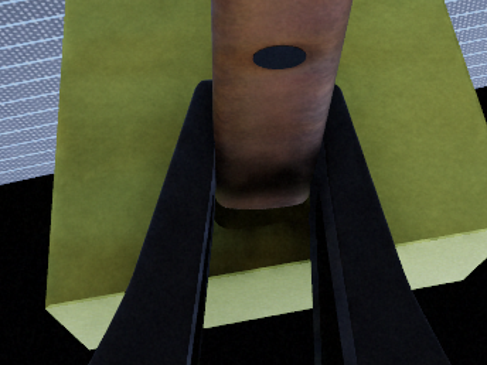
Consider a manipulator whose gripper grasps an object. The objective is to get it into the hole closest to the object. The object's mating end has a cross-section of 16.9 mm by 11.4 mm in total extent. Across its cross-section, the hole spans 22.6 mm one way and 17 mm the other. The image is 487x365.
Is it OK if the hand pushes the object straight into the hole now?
Not yet. Twist the object 5.9° counterclockwise, as seen from its rear end. Then slide it straight in.

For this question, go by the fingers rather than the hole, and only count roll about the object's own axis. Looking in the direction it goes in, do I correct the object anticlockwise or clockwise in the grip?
clockwise

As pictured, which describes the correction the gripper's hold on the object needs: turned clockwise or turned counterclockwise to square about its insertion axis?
It needs to be turned clockwise.

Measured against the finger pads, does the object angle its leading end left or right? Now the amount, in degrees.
right, 1.0°
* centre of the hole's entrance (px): (269, 174)
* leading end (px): (260, 178)
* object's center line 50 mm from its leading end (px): (271, 56)
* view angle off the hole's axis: 17.8°
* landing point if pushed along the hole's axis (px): (260, 185)
